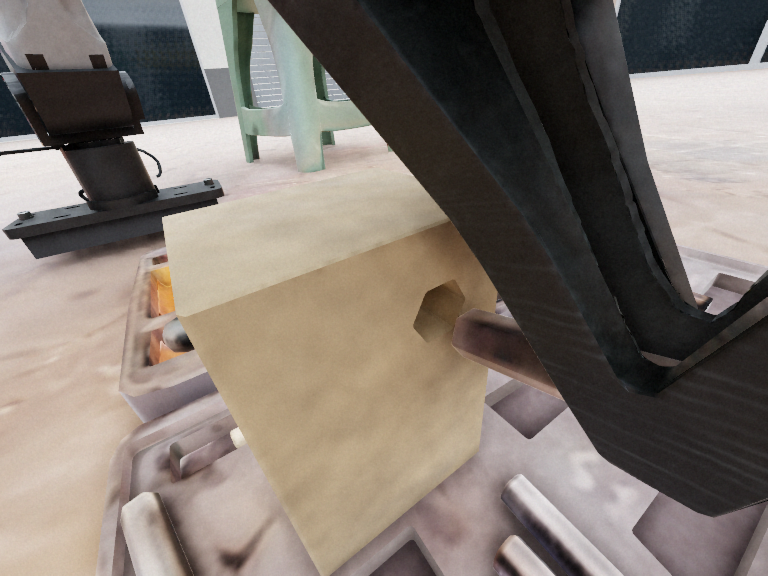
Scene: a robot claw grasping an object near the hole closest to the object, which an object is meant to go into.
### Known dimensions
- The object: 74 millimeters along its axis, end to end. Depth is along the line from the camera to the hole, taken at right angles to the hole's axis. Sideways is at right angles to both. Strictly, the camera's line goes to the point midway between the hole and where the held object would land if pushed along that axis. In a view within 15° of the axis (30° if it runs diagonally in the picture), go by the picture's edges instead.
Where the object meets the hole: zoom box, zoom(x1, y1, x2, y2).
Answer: zoom(380, 230, 560, 410)
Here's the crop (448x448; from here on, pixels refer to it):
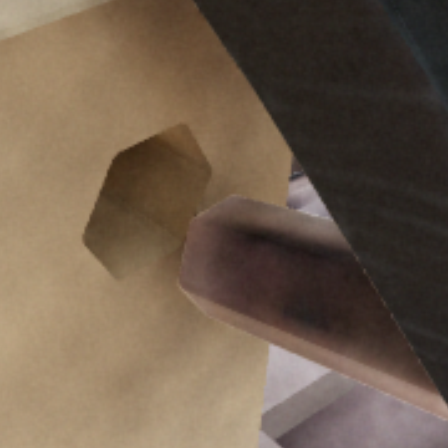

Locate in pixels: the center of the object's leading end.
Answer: (213, 252)

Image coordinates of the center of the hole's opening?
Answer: (150, 204)

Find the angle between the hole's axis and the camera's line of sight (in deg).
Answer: 54°

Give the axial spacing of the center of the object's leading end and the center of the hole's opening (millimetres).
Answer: 3.5 mm

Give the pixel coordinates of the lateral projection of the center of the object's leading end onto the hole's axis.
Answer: (178, 222)

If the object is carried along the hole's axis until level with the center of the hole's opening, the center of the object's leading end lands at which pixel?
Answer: (186, 234)

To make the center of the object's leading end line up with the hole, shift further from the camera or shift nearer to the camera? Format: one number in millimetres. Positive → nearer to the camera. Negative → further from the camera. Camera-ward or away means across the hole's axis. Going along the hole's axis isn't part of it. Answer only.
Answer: 7.3

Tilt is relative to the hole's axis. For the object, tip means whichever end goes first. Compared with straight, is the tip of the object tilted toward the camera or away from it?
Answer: The tip is tilted 9° away from the camera.

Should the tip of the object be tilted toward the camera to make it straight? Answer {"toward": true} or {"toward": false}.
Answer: {"toward": true}
